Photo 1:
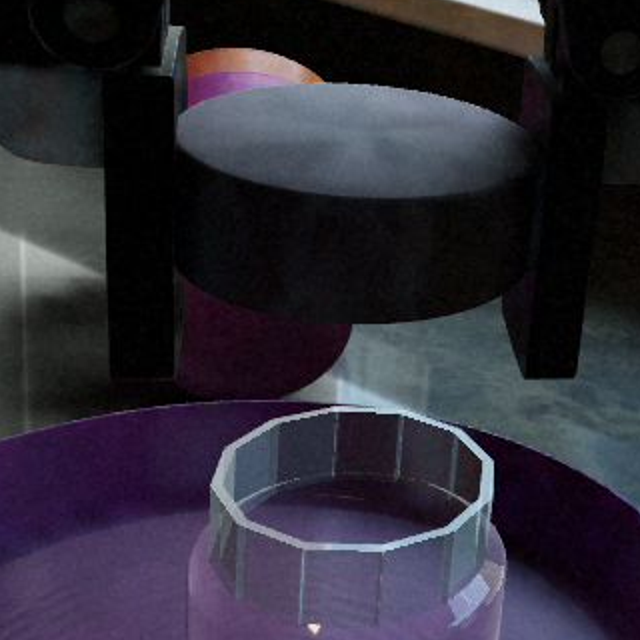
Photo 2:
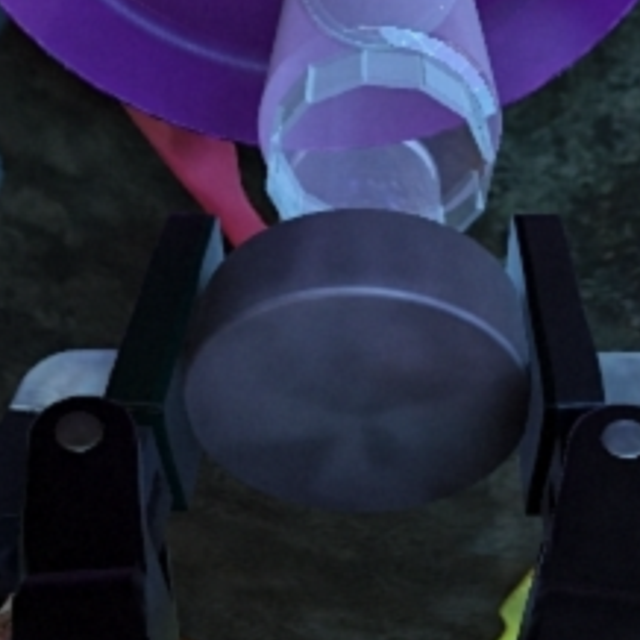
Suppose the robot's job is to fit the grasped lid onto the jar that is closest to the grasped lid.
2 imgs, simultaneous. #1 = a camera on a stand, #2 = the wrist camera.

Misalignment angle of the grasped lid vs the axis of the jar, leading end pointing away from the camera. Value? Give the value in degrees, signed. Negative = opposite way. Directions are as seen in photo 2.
-1
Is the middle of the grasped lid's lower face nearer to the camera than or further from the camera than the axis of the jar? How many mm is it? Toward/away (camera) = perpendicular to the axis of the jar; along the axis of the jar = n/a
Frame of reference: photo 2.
further, 2.5 mm
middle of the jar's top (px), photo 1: (358, 472)
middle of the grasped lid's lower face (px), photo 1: (355, 247)
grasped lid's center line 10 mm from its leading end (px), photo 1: (359, 172)
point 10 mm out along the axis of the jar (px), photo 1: (362, 407)
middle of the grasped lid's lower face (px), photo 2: (360, 333)
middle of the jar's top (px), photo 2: (379, 177)
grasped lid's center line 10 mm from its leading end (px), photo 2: (357, 388)
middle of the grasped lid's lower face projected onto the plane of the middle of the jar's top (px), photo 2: (365, 190)
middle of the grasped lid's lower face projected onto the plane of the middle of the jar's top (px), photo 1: (341, 483)
